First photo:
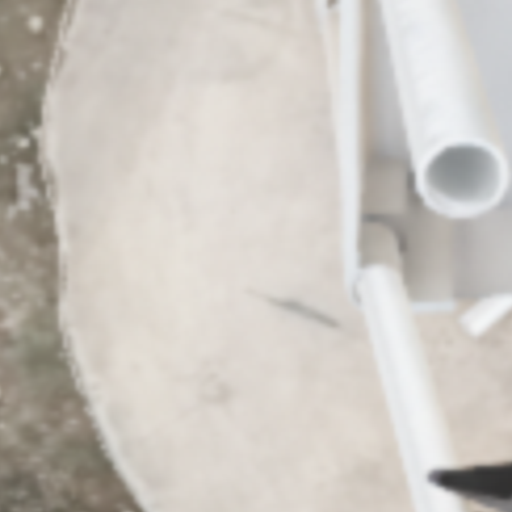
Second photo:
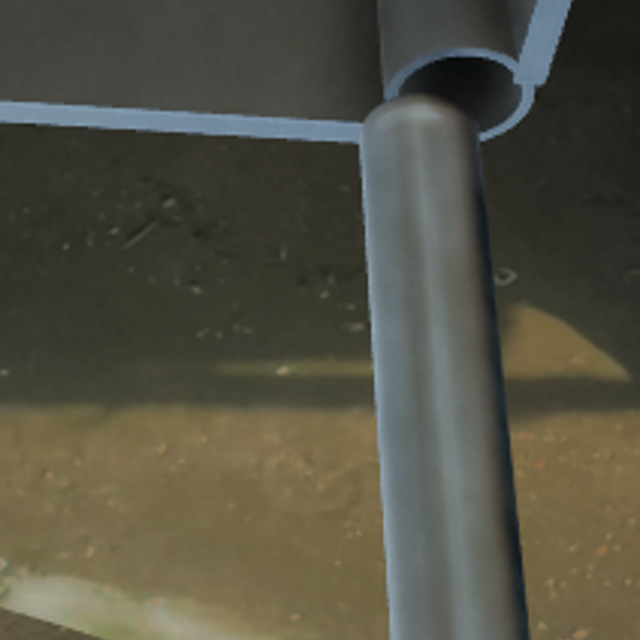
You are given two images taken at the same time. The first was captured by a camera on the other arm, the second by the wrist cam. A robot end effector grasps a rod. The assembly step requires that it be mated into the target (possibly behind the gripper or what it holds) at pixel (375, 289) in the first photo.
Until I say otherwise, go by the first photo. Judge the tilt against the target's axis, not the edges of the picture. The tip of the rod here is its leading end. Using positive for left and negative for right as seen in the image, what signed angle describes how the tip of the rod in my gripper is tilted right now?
4°
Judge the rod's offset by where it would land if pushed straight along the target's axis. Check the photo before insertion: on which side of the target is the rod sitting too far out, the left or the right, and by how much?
The right, 1.7 mm
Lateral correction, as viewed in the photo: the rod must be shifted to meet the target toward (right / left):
Left
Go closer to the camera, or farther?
Farther.
